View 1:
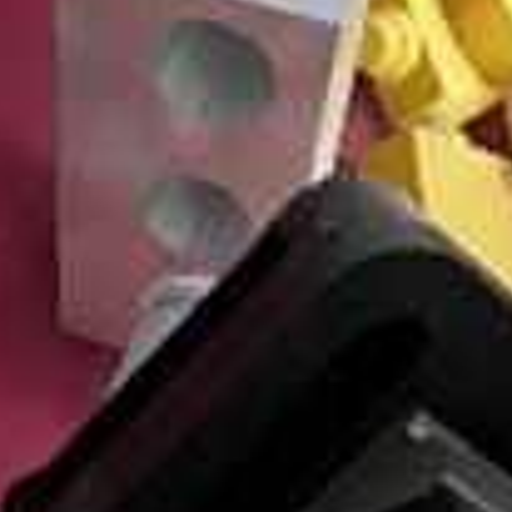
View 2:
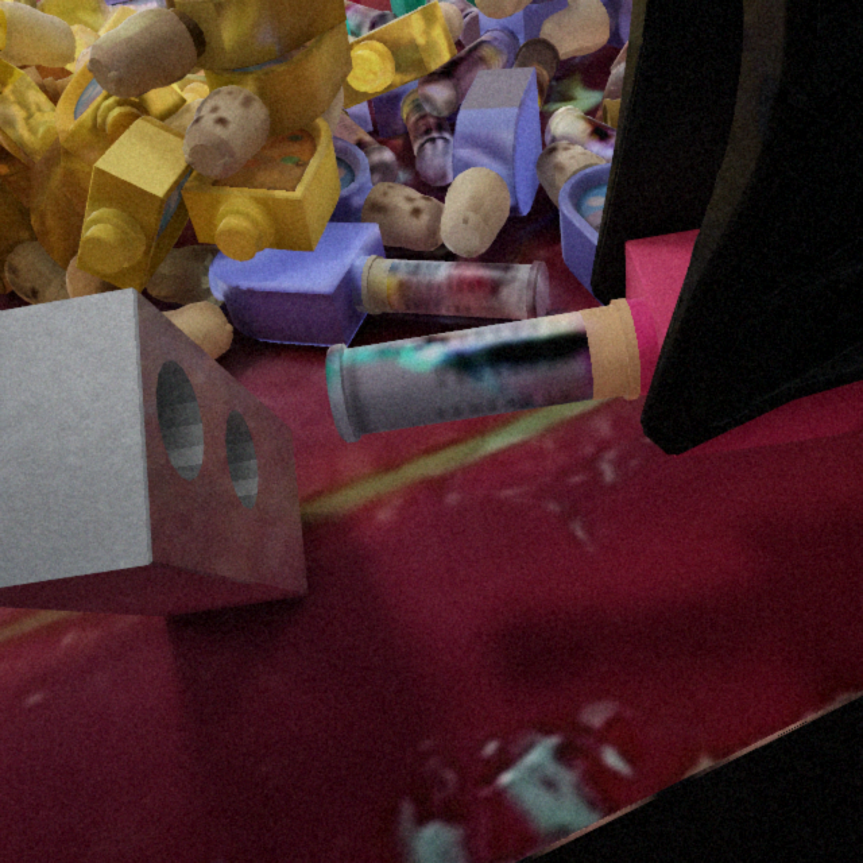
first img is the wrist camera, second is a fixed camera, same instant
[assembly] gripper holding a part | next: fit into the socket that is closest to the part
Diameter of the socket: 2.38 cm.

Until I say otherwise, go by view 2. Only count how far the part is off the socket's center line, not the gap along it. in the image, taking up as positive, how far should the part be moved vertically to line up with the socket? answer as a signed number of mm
-11.6 mm
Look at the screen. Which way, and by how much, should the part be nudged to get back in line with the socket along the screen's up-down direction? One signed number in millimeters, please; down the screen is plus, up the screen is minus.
+11.6 mm
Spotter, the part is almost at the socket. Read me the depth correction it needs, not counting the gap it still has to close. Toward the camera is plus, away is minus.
-3.1 mm
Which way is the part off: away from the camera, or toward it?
toward
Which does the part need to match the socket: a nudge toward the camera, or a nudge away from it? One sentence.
It needs a nudge away from the camera.
